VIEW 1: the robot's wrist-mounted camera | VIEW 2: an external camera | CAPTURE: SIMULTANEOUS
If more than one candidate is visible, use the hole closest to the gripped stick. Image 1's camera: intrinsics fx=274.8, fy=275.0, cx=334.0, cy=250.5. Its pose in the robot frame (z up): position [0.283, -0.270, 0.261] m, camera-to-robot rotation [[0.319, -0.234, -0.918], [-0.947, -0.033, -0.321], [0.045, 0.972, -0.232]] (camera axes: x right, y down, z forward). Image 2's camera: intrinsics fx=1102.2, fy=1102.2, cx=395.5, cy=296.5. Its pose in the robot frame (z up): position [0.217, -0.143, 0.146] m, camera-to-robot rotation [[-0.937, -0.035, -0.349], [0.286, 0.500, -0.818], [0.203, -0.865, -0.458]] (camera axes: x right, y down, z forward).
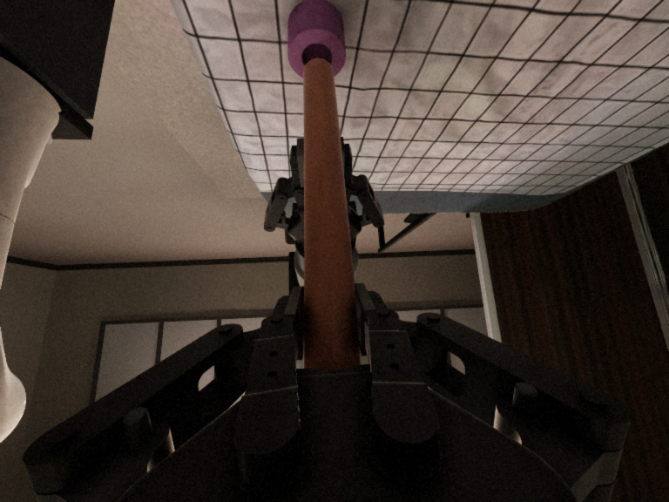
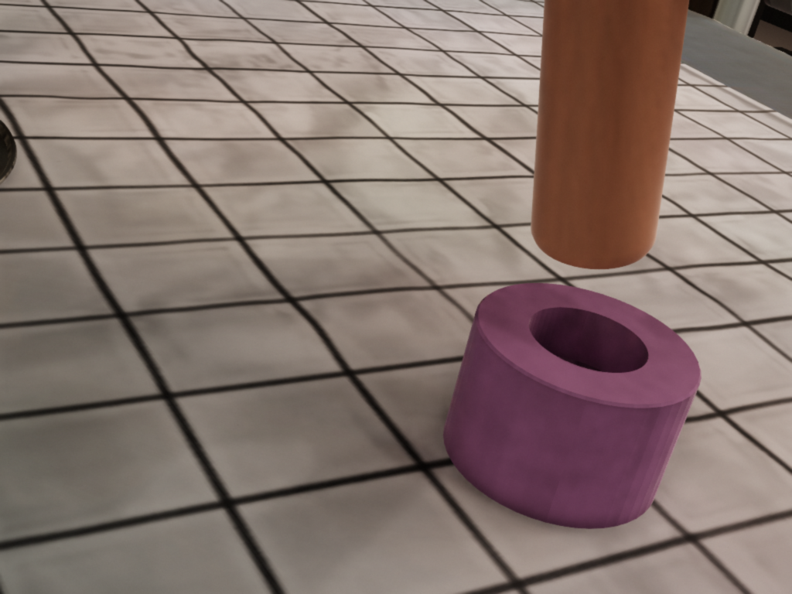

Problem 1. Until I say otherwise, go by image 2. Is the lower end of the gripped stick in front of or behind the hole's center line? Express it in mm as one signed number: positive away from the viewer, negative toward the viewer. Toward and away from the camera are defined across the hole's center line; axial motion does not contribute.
-6.2
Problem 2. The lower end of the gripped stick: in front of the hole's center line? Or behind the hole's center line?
In front
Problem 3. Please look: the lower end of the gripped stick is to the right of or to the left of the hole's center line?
Left
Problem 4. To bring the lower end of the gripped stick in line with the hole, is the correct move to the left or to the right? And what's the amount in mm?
Right, 6.0 mm
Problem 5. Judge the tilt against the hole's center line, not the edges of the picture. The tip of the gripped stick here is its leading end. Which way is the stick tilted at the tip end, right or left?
Right
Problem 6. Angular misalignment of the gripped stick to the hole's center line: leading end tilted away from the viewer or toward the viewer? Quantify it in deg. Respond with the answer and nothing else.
Away, 12 degrees
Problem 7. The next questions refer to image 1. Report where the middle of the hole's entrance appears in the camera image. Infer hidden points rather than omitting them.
(317, 58)
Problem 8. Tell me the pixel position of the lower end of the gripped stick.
(318, 73)
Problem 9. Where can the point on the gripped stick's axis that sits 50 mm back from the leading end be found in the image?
(320, 110)
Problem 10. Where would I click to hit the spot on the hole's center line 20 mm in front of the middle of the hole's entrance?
(317, 76)
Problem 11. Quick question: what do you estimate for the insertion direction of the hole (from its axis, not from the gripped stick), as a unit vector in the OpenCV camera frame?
[-0.04, -0.97, 0.23]
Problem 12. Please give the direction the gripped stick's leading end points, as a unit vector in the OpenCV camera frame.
[-0.05, -0.88, 0.48]
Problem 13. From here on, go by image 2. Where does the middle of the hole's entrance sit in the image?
(588, 338)
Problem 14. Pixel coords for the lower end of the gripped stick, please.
(592, 238)
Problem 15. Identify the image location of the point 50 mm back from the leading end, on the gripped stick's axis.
(616, 10)
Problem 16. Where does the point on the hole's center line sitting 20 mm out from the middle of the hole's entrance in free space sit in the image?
(614, 260)
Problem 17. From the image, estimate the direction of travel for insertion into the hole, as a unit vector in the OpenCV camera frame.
[-0.20, 0.87, 0.46]
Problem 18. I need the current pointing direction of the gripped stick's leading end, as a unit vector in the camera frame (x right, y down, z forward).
[0.02, 0.81, 0.59]
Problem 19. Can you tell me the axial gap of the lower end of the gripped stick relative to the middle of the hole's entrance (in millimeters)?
25.9 mm
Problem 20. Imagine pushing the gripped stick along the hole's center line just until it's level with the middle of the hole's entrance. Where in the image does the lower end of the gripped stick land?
(558, 342)
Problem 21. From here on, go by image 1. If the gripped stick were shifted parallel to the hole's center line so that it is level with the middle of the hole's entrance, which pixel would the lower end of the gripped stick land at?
(317, 49)
